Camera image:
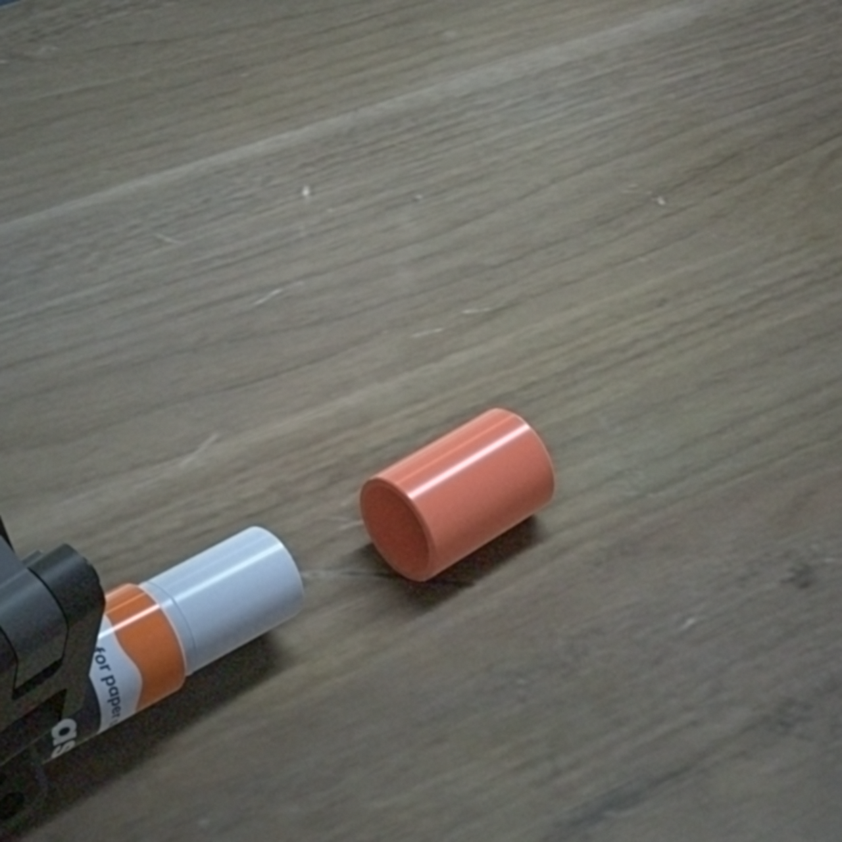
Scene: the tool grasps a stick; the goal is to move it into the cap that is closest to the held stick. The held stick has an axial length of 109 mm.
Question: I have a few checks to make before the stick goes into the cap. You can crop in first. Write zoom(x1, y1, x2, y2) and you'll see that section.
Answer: zoom(80, 350, 570, 840)
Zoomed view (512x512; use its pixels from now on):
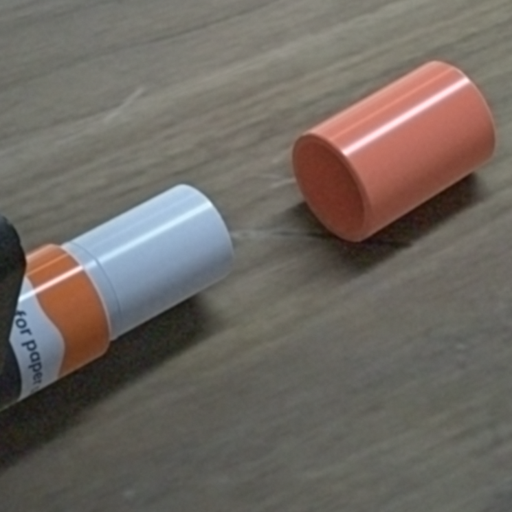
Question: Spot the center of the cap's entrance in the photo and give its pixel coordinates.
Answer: (330, 188)
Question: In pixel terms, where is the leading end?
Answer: (201, 231)
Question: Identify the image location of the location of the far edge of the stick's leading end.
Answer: (180, 243)
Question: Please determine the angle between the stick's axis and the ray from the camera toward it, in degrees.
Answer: 62°
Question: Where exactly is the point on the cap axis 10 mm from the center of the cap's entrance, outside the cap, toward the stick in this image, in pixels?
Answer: (293, 210)
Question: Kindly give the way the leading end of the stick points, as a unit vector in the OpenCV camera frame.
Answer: [0.75, -0.38, 0.54]
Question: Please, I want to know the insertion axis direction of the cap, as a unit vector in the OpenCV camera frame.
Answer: [0.75, -0.43, 0.50]
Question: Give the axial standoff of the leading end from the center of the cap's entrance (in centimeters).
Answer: 3.0 cm
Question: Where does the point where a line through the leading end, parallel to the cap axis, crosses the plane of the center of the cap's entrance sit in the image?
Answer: (313, 165)
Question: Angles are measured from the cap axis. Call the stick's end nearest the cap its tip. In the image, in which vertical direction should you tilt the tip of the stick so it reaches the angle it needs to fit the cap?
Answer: Up
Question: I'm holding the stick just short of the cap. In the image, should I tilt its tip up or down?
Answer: Up
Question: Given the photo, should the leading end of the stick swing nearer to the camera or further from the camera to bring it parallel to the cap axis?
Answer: nearer
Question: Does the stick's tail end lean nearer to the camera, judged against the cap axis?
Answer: yes
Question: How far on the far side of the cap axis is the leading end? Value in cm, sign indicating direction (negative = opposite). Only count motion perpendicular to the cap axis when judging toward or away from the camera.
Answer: +0.1
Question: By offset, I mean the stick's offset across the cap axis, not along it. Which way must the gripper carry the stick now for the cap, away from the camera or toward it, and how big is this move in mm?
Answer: Toward the camera, 1 mm.
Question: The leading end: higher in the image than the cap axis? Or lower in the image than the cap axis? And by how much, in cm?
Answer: higher, 0.6 cm
